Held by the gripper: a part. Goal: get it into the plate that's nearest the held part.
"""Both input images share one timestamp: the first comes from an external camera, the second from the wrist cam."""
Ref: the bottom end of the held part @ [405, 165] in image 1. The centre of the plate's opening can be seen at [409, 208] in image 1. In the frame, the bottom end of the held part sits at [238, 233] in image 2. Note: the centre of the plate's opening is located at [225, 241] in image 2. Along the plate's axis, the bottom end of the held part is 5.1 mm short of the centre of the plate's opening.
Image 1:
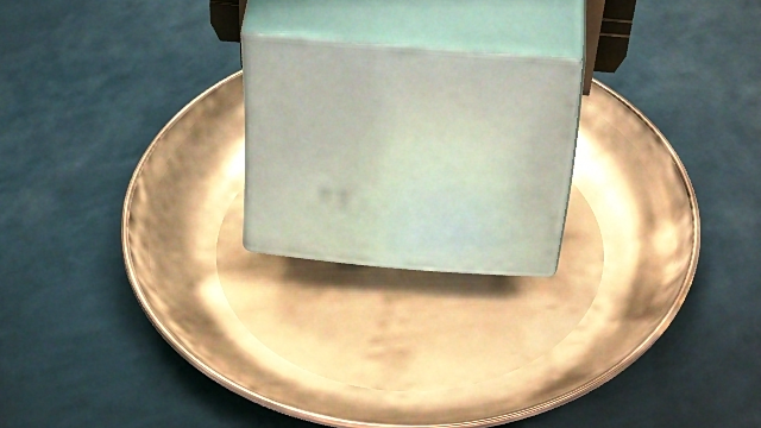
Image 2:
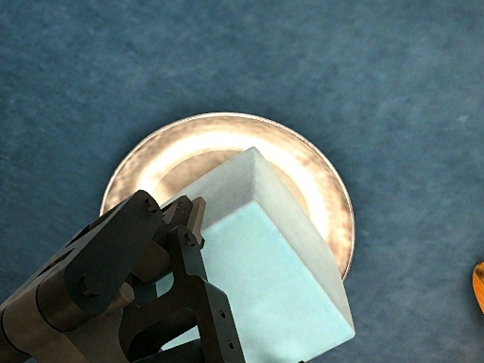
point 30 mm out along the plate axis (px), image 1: [410, 112]
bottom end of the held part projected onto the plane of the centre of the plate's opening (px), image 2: [238, 229]

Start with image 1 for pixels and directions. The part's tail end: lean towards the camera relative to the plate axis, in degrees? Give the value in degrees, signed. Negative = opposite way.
3

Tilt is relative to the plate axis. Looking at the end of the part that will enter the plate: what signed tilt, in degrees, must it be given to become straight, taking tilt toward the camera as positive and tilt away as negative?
3°
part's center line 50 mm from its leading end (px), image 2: [232, 288]
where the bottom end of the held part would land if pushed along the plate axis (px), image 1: [405, 181]

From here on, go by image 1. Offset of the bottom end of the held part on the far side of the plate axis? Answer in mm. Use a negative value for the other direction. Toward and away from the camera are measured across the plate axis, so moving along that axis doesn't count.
9.6

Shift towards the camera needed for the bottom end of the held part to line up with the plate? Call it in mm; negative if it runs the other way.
9.6
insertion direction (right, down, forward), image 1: [0.01, 0.73, 0.68]
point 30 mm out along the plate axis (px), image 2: [222, 267]
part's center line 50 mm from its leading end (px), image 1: [414, 4]

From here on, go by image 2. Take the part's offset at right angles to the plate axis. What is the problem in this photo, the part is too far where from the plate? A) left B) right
B
